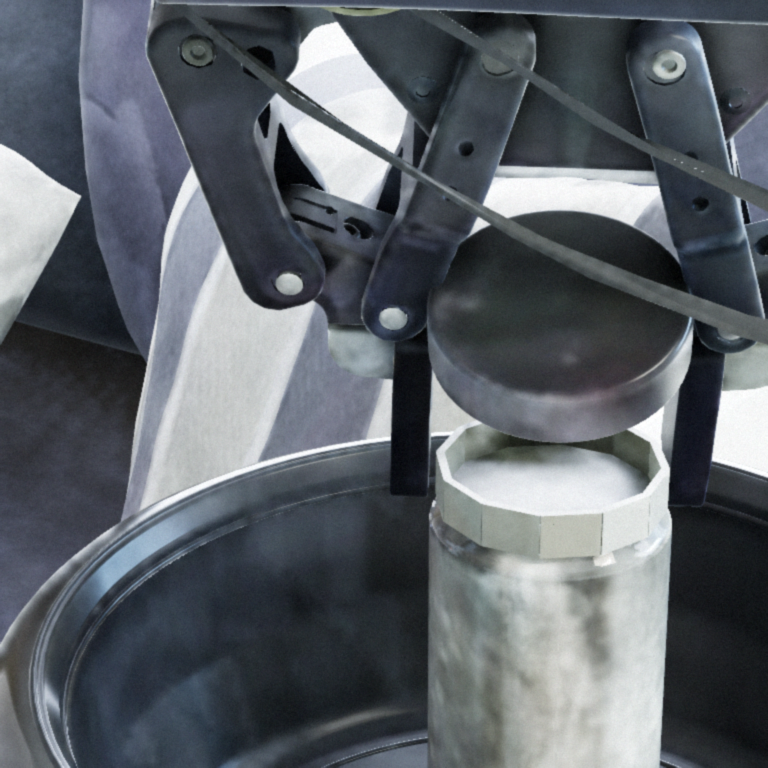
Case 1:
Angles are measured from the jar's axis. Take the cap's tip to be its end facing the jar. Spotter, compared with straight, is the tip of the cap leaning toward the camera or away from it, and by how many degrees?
Away from the camera, 22°
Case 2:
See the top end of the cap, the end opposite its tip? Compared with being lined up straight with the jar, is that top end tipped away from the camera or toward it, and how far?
Toward the camera, 22 degrees.
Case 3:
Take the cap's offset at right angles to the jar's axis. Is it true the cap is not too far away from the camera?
No
